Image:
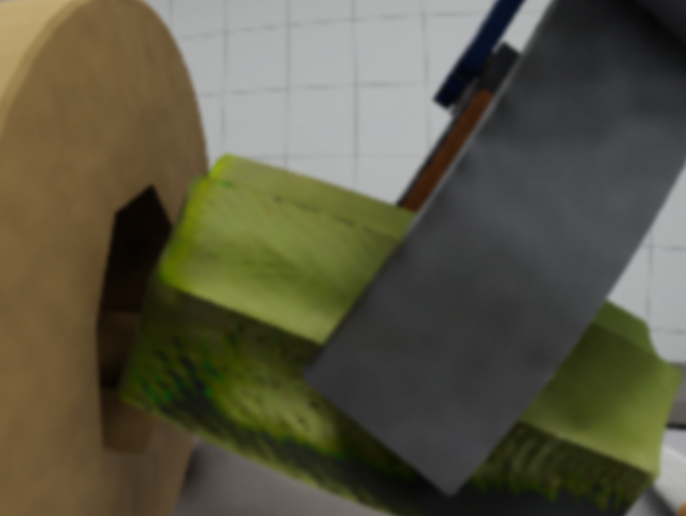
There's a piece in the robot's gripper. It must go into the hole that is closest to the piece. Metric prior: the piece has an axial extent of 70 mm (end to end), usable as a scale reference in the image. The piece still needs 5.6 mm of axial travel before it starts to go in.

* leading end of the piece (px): (174, 282)
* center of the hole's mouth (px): (145, 325)
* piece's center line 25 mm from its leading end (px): (340, 346)
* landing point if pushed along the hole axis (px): (137, 280)
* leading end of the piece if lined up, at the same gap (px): (180, 329)

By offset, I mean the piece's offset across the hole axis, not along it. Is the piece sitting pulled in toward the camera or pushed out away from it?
Pulled in toward the camera, 6 mm.

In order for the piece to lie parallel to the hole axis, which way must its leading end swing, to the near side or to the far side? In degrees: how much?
6 degrees to the far side

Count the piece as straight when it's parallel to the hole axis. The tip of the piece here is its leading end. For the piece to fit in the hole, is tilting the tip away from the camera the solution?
Yes

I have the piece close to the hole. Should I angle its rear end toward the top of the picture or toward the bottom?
Top

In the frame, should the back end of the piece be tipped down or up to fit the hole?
up
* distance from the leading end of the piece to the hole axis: 9 mm
